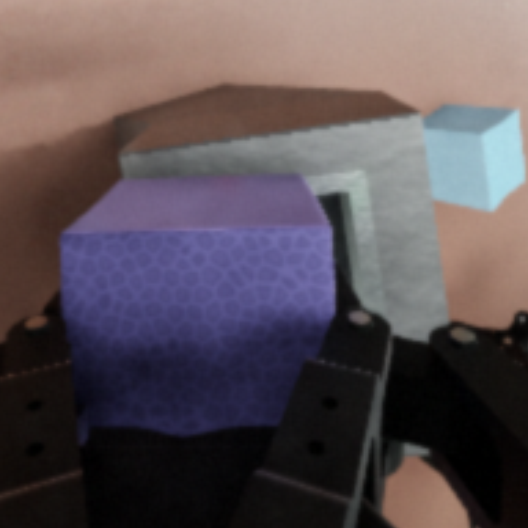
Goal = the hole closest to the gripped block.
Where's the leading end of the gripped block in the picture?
(213, 269)
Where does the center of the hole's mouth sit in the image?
(268, 294)
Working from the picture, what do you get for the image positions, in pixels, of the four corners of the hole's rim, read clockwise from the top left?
(161, 214), (349, 191), (376, 376), (191, 393)
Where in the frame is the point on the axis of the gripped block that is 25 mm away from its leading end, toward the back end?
(209, 301)
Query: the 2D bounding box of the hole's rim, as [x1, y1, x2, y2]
[161, 191, 376, 393]
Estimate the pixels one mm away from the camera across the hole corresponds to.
2.9
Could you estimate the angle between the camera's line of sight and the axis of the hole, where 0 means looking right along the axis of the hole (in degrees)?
27°
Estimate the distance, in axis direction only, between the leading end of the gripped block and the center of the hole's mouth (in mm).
4 mm
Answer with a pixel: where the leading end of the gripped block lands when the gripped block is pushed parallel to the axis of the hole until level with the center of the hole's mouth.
(214, 263)
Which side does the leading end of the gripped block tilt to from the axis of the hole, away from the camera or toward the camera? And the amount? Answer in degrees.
away, 5°
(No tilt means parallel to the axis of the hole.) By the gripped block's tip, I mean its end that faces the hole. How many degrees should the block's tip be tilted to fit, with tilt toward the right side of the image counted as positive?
2°
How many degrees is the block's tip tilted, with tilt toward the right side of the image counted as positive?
-2°
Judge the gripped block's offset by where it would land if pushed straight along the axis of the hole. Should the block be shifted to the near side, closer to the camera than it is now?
No
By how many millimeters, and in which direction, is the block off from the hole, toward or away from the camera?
8 mm toward the camera
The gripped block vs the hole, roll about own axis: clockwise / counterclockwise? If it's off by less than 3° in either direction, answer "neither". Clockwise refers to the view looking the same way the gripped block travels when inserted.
clockwise
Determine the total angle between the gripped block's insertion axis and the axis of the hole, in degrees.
6°
